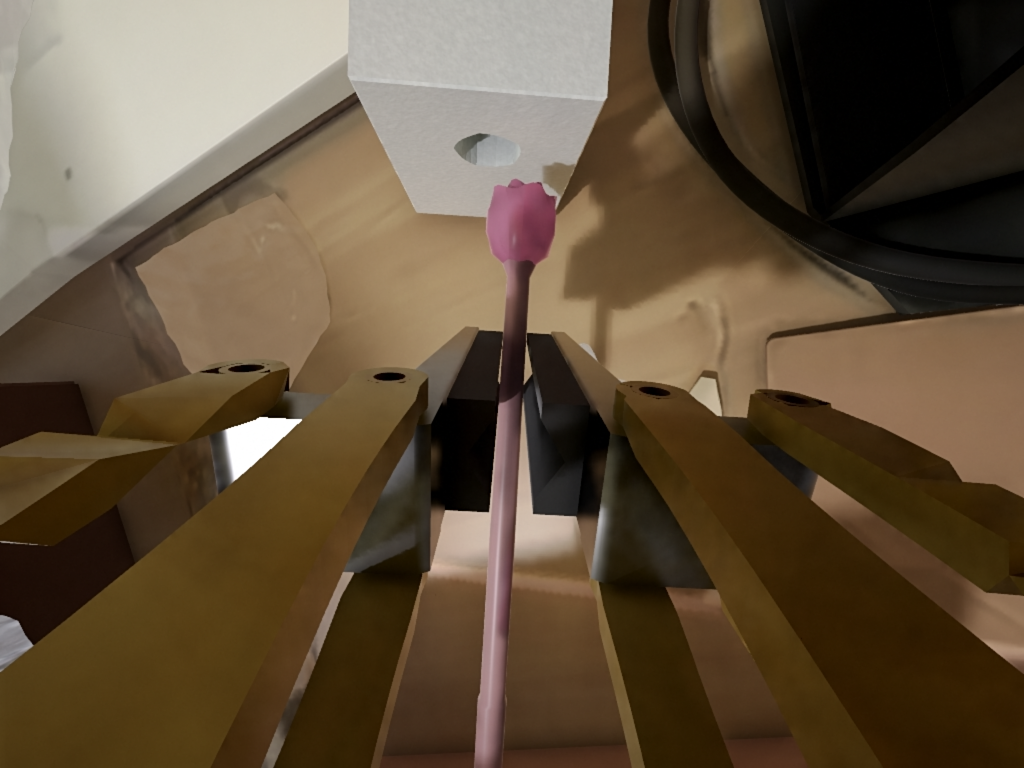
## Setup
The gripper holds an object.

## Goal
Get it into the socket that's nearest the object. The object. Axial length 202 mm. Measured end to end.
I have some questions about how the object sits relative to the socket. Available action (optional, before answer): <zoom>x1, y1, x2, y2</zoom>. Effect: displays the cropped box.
<zoom>310, 0, 840, 530</zoom>
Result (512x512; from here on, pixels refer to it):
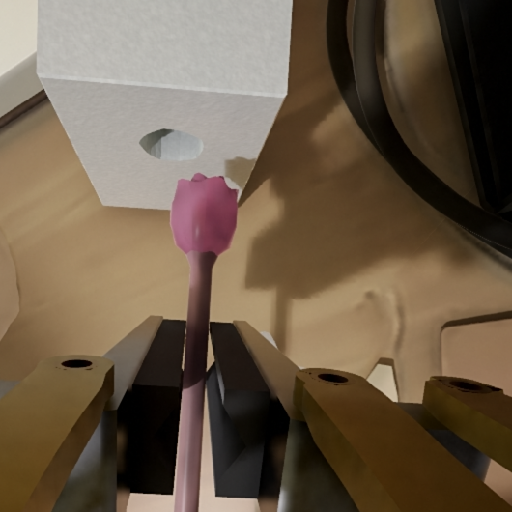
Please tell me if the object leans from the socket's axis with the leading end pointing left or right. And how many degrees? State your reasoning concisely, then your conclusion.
Leading end at [206, 181]
50 mm back along its center line: [196, 345]
If it were straight, that would be at [199, 345]
The difference has a component of 2.5 px left
At about 3.2 px/mm, that's 2.5 / 3.2 = 0.8 mm
Its rear end leans asin(0.8 / 50) = 1° that way, so its leading end points right
Final answer: Right, 1°
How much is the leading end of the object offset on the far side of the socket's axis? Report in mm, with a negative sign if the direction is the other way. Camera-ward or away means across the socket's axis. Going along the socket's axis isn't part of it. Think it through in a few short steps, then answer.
Leading end at [206, 181], socket at [172, 146]
Gap along the axis ≈ 15.1 mm
Pushed straight in, it lands at [209, 130]
Its miss has a component of 18.9 px closer to the camera
Scale that way ≈ 1.63 px/mm
Offset = 18.9 / 1.63 = 11.6 mm
Final answer: -11.6
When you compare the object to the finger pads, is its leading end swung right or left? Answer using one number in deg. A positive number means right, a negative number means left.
0
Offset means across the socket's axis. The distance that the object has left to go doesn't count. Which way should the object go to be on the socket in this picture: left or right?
left
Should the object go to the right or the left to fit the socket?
It should go to the left.
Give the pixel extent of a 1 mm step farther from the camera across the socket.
1.5
